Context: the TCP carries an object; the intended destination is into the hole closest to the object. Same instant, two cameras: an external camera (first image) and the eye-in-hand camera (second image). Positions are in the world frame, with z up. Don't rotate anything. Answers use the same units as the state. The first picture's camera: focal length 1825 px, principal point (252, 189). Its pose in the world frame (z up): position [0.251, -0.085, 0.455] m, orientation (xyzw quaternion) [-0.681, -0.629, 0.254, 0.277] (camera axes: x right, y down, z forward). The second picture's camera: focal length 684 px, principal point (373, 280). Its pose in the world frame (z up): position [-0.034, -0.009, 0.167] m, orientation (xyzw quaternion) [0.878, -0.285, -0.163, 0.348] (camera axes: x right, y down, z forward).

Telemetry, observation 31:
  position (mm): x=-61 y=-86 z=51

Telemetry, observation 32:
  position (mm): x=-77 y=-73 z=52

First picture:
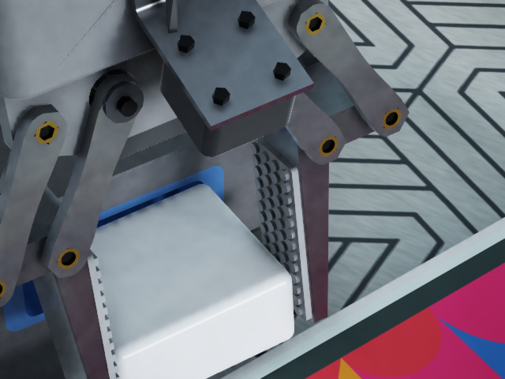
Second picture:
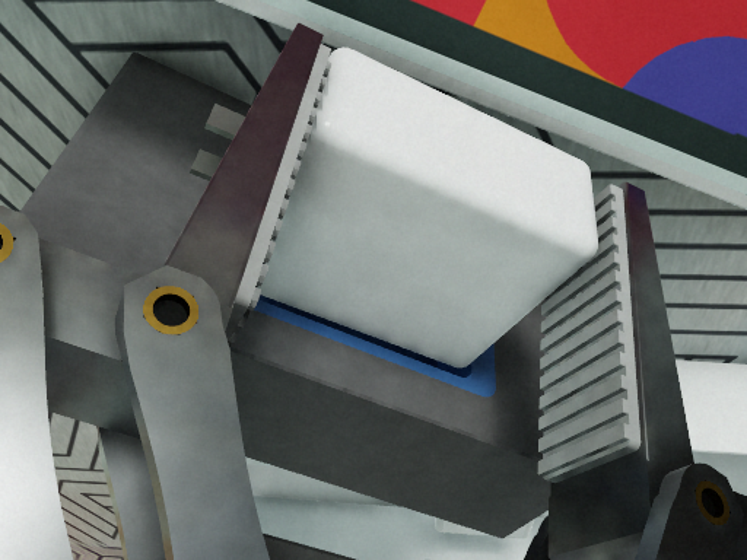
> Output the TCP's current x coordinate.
-77 mm
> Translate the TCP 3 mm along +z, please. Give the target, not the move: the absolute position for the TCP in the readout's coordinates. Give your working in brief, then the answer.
Now at x=-77 y=-73 z=52
Move by x=0 y=0 z=3
x: -77 + 0 = -77
y: -73 + 0 = -73
z: 52 + 3 = 55
Answer: x=-77 y=-73 z=55
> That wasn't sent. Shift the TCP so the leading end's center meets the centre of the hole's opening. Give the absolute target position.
x=-78 y=-76 z=50
